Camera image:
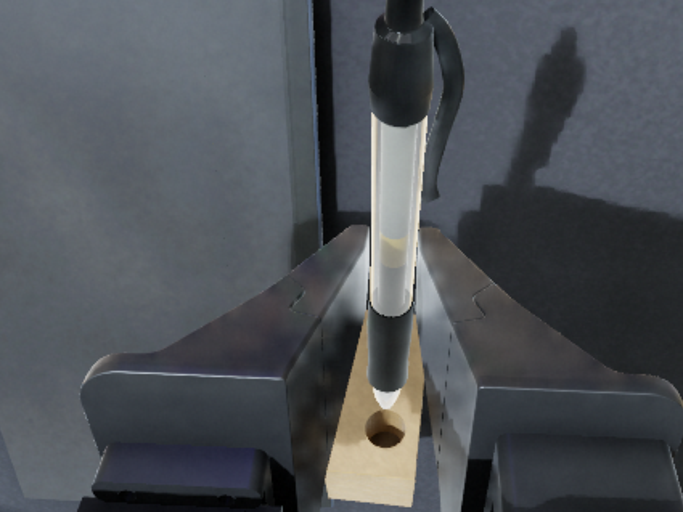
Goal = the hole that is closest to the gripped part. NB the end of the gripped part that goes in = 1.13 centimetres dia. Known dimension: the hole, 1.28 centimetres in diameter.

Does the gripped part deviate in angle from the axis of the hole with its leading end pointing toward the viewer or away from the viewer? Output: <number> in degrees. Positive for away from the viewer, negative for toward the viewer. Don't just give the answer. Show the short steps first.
Leading end at (386, 403)
50 mm back along its center line: (390, 311)
If it were straight, that would be at (387, 325)
The difference has a component of 15.1 px away from the viewer
At about 3.66 px/mm, that's 15.1 / 3.66 = 4.1 mm
Its tail end leans asin(4.1 / 50) = 5° that way, so its leading end points toward the viewer
Answer: -5

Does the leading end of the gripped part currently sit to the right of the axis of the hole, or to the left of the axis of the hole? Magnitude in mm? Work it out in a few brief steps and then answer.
Leading end at (386, 403), hole at (385, 428)
Gap along the axis ≈ 21.2 mm
Pushed straight in, it lands at (385, 428)
Its miss has a component of 0.1 px to the right
Scale that way ≈ 3.15 px/mm
Offset = 0.1 / 3.15 = 0.0 mm
Answer: 0.0 mm

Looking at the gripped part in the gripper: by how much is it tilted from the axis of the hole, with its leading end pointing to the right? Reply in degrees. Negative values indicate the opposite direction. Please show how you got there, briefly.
Leading end at (386, 403)
50 mm back along its center line: (390, 311)
If it were straight, that would be at (387, 325)
The difference has a component of 2.3 px to the right
At about 4.14 px/mm, that's 2.3 / 4.14 = 0.6 mm
Its tail end leans asin(0.6 / 50) = 1° that way, so its leading end points to the left
Answer: -1

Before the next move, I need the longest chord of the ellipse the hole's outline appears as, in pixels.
41 px

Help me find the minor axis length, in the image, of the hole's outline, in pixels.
38 px

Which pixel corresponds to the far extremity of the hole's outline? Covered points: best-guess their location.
(385, 409)

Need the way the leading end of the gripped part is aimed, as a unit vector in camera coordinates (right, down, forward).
[-0.02, 0.55, 0.84]
